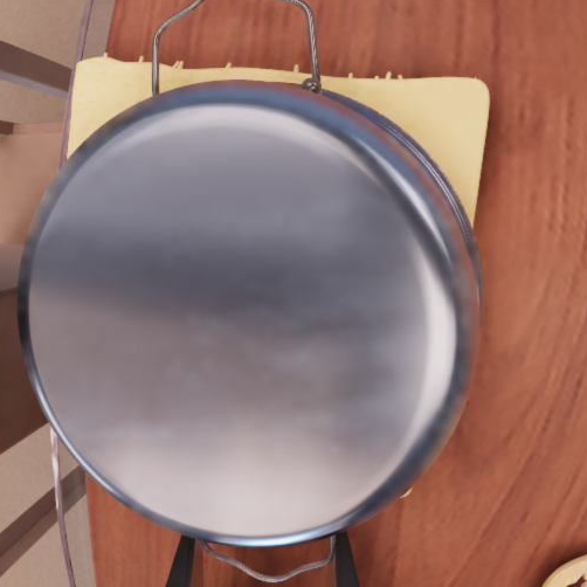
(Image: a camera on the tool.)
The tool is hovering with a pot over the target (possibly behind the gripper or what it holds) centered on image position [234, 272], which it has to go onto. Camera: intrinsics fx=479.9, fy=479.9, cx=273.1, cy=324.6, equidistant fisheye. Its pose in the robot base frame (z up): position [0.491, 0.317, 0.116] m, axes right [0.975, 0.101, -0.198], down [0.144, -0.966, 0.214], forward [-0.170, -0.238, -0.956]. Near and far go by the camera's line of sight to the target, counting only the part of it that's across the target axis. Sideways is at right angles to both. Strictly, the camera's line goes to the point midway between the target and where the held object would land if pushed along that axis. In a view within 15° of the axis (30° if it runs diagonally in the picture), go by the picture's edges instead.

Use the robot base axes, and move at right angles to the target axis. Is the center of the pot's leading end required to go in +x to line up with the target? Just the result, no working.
No

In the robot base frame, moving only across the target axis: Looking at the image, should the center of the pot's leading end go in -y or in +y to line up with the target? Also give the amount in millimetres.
6.6 mm +y

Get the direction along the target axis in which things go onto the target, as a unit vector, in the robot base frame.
[0.00, 0.00, -1.00]

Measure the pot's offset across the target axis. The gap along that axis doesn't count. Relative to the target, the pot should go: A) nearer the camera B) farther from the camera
B

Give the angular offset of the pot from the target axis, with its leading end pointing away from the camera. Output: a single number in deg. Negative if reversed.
-1

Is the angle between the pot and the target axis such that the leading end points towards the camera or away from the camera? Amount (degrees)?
1 degree towards

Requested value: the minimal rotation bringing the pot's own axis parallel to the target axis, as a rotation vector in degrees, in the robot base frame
[-1, 1, 0]

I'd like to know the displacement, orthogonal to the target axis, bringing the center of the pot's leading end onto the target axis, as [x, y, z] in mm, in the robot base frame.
[-6.6, 6.6, 0.0]
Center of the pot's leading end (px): [255, 307]
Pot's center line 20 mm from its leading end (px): [228, 329]
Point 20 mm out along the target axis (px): [206, 284]
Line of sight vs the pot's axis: 19 degrees
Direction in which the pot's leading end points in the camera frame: [0.21, -0.23, 0.95]
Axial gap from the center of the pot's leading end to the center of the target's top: 3.9 mm
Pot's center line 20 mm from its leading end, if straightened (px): [230, 327]
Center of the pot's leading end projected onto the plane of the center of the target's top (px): [259, 304]
